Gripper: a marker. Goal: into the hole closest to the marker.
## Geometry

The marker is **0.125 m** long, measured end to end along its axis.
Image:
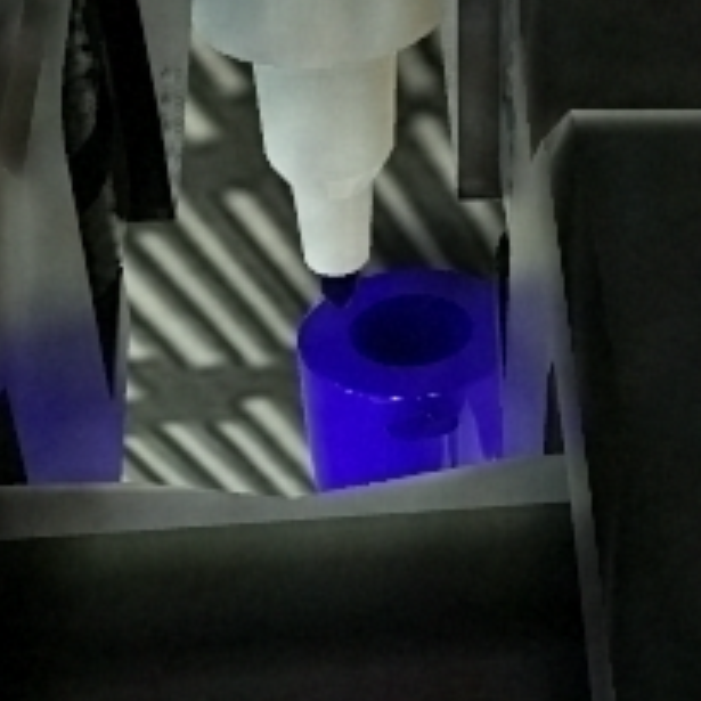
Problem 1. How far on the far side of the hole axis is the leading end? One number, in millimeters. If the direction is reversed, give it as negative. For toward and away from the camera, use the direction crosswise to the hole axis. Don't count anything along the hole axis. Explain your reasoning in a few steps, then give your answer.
Leading end at [340, 308], hole at [410, 331]
Gap along the axis ≈ 5.0 mm
Pushed straight in, it lands at [342, 339]
Its miss has a component of 5.9 px nearer to the camera
Scale that way ≈ 8.07 px/mm
Offset = 5.9 / 8.07 = 0.7 mm
Final answer: -0.7
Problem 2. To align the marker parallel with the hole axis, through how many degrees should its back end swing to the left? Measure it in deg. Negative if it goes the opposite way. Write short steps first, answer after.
Leading end at [340, 308]
30 mm back along its center line: [324, 82]
If it were straight, that would be at [327, 81]
The difference has a component of 2.5 px to the left
At about 11.99 px/mm, that's 2.5 / 11.99 = 0.2 mm
Its back end leans asin(0.2 / 30) = 0° that way
Final answer: 0
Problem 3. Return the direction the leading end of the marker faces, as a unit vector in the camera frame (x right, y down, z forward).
[0.00, 0.73, 0.68]
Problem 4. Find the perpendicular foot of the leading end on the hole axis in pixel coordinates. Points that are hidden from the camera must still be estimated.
[410, 299]
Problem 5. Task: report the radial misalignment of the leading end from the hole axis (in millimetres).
6.9 mm
